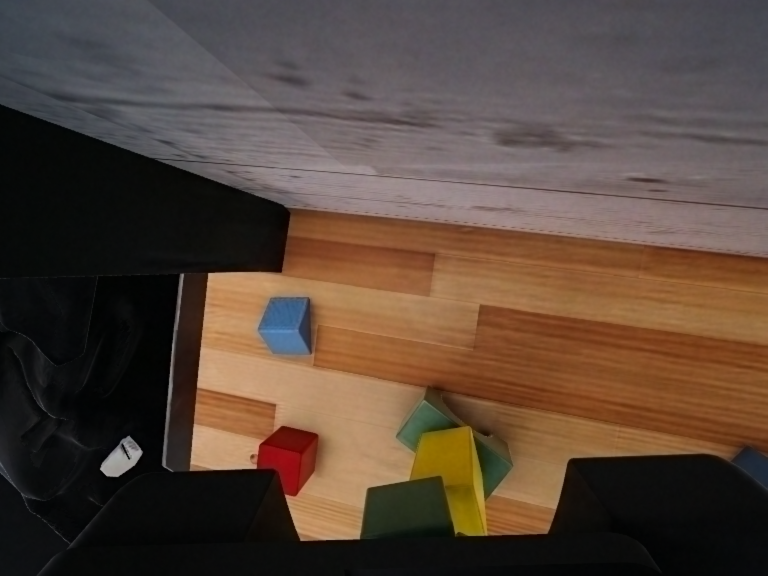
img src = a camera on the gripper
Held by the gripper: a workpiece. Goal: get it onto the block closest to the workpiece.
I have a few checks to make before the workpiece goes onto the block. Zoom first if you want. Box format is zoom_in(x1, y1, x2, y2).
zoom_in(240, 296, 520, 576)
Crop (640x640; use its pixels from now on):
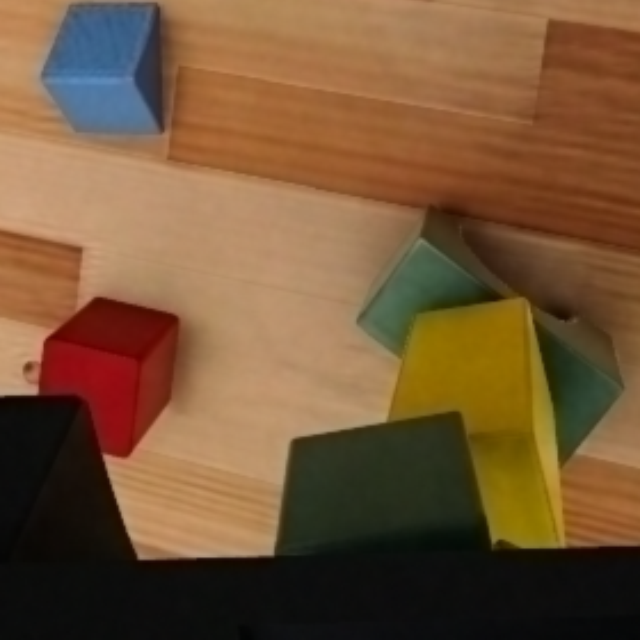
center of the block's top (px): (471, 516)
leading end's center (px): (390, 506)
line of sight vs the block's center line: 34 degrees
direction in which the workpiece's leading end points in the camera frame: [0.03, -0.02, 1.00]
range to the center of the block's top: 18.7 cm
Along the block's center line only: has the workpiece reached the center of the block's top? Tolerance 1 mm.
no
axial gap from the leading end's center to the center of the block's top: 14.4 mm
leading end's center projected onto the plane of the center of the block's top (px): (401, 456)
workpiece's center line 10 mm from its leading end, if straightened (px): (381, 546)
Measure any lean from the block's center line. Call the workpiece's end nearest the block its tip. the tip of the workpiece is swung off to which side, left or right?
left
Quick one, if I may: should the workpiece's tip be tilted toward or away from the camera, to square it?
Toward
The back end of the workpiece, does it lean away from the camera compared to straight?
No
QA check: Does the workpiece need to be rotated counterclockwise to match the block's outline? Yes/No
Yes
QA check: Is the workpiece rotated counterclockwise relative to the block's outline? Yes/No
No
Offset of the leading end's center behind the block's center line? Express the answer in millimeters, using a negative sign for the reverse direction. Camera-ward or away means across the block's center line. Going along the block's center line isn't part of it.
-7.8
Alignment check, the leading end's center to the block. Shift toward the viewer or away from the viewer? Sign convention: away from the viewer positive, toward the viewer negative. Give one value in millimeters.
7.8
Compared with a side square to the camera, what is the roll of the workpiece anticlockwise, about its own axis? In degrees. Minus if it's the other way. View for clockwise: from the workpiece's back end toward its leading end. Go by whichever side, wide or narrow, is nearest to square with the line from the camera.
7
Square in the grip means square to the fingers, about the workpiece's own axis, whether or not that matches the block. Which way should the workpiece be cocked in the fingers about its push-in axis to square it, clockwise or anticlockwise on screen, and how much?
clockwise, 8°
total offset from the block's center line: 15.8 mm
